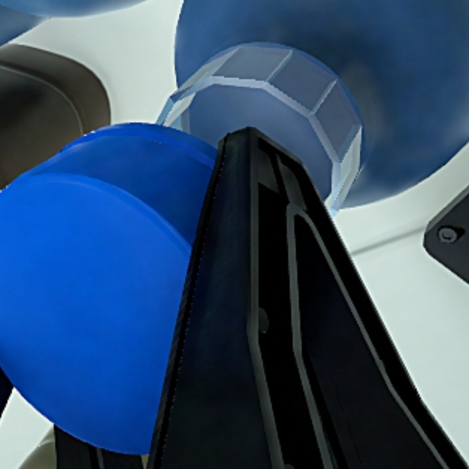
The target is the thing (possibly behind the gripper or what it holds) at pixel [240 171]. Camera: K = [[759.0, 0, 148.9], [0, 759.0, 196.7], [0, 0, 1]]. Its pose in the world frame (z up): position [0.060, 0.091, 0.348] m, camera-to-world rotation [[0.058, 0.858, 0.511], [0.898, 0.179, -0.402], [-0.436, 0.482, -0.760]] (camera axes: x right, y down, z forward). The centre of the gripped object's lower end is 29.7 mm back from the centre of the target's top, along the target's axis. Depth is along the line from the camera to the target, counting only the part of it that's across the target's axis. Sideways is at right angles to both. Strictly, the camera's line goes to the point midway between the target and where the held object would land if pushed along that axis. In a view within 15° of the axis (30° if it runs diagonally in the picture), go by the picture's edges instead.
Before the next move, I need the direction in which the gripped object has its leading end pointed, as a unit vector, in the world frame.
[0.15, 0.04, -0.99]
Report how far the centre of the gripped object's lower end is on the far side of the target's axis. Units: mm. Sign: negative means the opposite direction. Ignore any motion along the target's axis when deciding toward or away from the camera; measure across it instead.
+1.9
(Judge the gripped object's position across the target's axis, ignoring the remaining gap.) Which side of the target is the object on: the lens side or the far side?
the far side
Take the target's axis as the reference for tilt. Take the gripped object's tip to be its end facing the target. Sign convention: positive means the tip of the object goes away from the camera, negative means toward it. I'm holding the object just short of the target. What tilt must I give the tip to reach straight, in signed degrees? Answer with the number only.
-6
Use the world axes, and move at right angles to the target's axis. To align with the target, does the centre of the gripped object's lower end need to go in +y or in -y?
+y
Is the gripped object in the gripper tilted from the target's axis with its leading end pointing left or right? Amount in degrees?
7° right
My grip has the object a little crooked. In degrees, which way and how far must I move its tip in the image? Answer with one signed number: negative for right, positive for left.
7°
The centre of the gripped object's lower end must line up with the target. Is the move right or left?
right
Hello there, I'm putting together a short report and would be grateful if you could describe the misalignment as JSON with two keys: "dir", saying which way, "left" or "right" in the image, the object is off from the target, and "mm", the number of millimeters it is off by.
{"dir": "left", "mm": 1.9}
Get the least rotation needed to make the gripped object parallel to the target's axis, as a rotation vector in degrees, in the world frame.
[-2, 9, 0]
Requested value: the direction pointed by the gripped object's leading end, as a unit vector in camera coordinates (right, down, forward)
[0.48, -0.34, 0.81]
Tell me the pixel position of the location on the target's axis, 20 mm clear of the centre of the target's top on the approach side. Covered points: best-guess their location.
[196, 229]
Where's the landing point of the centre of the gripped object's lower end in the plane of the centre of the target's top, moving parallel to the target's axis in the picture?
[226, 172]
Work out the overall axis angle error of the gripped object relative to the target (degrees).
9
